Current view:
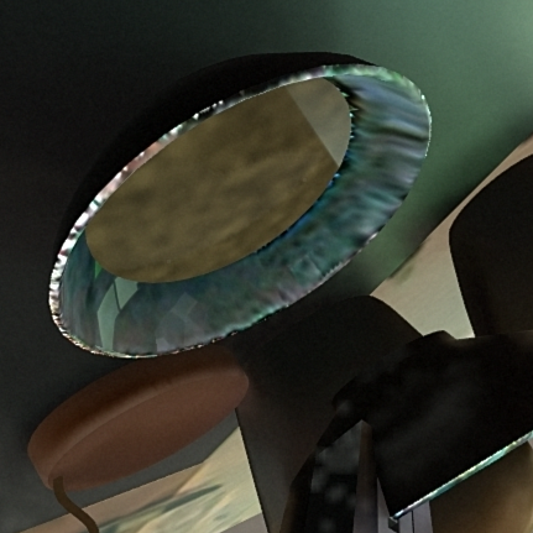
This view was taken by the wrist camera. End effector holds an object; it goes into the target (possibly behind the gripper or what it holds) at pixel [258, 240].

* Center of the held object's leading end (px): [389, 369]
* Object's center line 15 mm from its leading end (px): [426, 428]
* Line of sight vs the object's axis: 79.8°
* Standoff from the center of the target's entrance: 36 mm
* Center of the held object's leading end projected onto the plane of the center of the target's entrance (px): [303, 236]
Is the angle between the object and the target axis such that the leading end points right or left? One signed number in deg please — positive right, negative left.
0.9
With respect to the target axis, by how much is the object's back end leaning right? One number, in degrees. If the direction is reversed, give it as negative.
-0.9
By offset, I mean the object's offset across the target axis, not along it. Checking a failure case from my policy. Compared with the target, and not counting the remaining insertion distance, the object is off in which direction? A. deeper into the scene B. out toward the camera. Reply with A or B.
A
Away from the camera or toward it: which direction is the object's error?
Away from the camera.
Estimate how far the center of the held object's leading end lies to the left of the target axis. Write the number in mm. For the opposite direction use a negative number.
-9
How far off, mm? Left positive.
-9 mm
